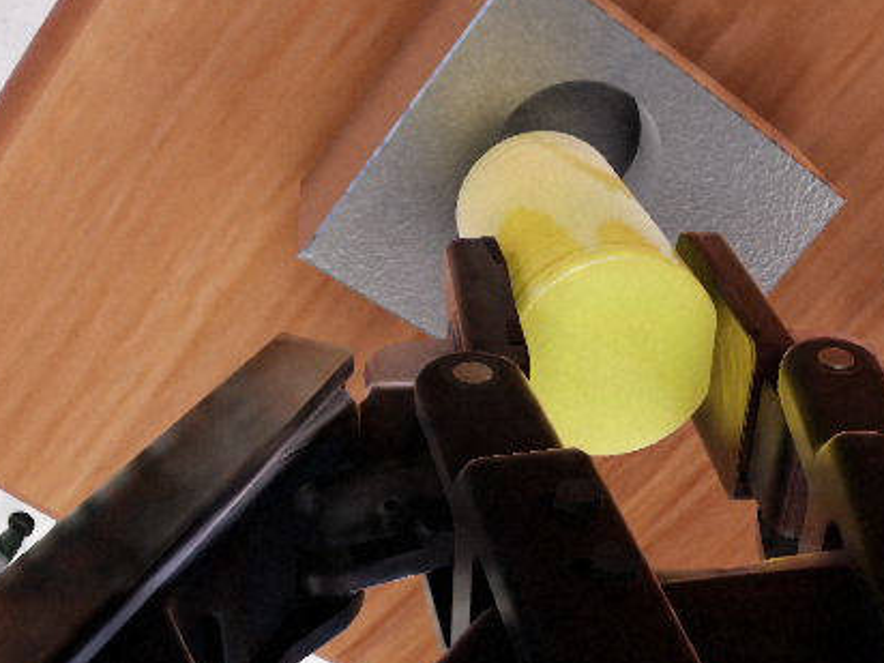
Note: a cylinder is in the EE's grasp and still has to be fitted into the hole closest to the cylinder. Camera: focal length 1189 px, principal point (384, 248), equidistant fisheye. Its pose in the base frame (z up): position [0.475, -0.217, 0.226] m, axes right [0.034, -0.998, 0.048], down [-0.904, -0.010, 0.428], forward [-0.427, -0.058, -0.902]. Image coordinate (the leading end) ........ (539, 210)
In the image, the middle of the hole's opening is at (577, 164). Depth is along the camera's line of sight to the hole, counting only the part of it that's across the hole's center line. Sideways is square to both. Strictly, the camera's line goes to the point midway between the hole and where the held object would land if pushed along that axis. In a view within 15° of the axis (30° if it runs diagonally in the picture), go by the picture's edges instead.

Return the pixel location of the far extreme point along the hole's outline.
(609, 235)

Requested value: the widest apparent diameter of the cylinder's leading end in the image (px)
167 px

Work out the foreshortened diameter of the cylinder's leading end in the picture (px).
155 px

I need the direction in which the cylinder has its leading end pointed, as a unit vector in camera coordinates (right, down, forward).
[-0.04, -0.35, 0.94]

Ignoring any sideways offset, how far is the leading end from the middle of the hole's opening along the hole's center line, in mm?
7.6 mm

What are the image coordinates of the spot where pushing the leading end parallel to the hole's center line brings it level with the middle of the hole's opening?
(532, 194)

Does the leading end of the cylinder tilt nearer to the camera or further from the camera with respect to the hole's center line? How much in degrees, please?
further, 4 degrees

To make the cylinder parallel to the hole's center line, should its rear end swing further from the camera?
yes

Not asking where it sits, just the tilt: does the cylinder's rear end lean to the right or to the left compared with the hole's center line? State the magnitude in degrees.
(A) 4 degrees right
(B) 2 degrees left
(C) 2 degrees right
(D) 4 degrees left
C

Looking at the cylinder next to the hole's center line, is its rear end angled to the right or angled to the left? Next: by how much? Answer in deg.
right, 2 degrees

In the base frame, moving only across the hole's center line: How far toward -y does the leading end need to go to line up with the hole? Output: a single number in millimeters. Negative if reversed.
7.8

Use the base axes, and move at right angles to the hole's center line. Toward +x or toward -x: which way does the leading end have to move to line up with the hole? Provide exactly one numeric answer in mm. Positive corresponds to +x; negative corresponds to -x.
5.9

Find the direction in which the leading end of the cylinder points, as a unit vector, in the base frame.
[-0.08, -0.01, -1.00]

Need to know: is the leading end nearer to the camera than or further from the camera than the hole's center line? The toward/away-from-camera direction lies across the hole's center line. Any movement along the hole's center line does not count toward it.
further

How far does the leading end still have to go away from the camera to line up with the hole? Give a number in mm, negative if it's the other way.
-1.5

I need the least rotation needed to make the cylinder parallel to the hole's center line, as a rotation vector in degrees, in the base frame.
[0, -5, 0]

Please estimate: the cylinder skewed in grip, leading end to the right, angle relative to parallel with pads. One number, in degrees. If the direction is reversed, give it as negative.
-1

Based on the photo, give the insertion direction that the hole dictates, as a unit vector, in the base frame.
[0.00, 0.00, -1.00]

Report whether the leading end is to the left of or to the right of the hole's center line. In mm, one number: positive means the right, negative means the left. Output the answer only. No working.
-9.7

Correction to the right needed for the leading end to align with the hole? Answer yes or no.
yes
